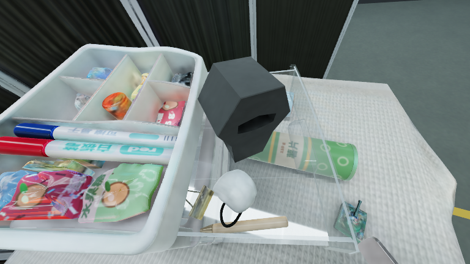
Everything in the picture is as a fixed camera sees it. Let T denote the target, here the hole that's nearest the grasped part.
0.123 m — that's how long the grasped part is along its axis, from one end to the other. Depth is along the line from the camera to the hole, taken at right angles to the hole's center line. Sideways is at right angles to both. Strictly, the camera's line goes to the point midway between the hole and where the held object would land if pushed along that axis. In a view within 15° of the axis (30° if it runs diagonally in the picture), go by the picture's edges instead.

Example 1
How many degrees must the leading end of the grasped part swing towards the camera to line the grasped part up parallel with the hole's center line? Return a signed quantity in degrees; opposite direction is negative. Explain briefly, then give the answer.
If it were straight, the grasped part would be seen about 102° from end-on
It's seen about 85° from end-on
Its rear end leans 102 - 85 = 17° closer to the camera, so its leading end points farther from the camera
=> 17

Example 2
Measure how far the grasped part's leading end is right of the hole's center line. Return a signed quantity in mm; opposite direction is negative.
6.7

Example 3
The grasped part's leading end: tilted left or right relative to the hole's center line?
right

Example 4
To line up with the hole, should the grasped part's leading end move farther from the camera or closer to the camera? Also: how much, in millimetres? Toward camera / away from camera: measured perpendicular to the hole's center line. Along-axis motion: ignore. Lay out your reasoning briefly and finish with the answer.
Leading end at (364, 239), hole at (257, 123)
Gap along the axis ≈ 101.4 mm
Pushed straight in, it lands at (259, 114)
Its miss has a component of 5.2 px closer to the camera
Scale that way ≈ 0.59 px/mm
Offset = 5.2 / 0.59 = 8.8 mm
=> farther, 8.8 mm

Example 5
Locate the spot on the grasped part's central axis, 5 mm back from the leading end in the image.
(373, 251)

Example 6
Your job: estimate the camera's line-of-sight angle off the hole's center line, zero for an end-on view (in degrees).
58°

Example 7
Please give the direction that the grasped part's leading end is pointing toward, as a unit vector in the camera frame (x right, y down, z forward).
[-0.22, -0.62, 0.76]

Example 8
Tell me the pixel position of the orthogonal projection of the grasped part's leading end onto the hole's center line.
(350, 242)

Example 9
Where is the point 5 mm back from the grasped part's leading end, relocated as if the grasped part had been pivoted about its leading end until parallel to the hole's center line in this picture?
(373, 251)
